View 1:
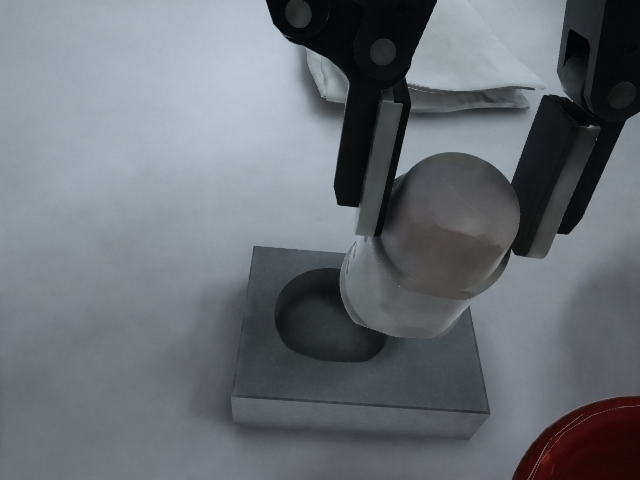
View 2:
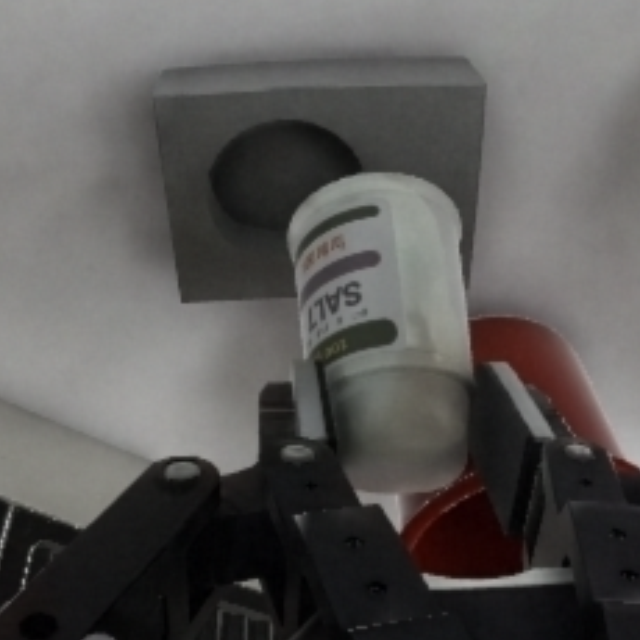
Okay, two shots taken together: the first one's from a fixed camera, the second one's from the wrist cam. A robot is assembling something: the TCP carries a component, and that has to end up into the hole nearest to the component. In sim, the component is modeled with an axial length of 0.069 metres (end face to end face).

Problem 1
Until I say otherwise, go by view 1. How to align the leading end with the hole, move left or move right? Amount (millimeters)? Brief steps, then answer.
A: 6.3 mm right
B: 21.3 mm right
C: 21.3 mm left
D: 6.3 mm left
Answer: Leading end at (401, 285), hole at (333, 314)
Gap along the axis ≈ 22.6 mm
Pushed straight in, it lands at (389, 319)
Its miss has a component of 55.5 px right
Scale that way ≈ 2.6 px/mm
Offset = 55.5 / 2.6 = 21.3 mm
=> C
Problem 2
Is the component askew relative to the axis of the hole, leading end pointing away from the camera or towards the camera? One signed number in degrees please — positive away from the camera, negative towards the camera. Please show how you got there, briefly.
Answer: Leading end at (401, 285)
50 mm back along its center line: (443, 233)
If it were straight, that would be at (438, 180)
The difference has a component of 41.2 px towards the camera
At about 2.46 px/mm, that's 41.2 / 2.46 = 16.7 mm
Its tail end leans asin(16.7 / 50) = 20° that way, so its leading end points away from the camera
=> 20
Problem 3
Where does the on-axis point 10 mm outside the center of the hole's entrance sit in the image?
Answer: (336, 299)
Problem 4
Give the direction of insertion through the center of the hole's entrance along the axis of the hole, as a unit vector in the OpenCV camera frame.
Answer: [-0.09, 0.66, 0.75]
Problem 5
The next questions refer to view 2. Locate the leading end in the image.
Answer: (373, 231)
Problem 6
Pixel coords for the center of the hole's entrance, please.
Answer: (286, 194)
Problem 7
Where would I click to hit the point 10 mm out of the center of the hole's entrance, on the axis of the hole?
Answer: (287, 211)
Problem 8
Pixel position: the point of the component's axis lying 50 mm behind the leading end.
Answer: (396, 403)
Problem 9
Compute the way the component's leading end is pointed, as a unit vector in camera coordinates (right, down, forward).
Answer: [-0.02, -0.86, 0.52]
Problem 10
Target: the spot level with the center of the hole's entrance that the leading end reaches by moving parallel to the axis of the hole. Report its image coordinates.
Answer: (364, 192)
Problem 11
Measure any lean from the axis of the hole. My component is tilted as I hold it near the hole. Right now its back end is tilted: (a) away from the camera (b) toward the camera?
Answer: a
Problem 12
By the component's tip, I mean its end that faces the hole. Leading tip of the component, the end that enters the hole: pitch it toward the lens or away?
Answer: Away
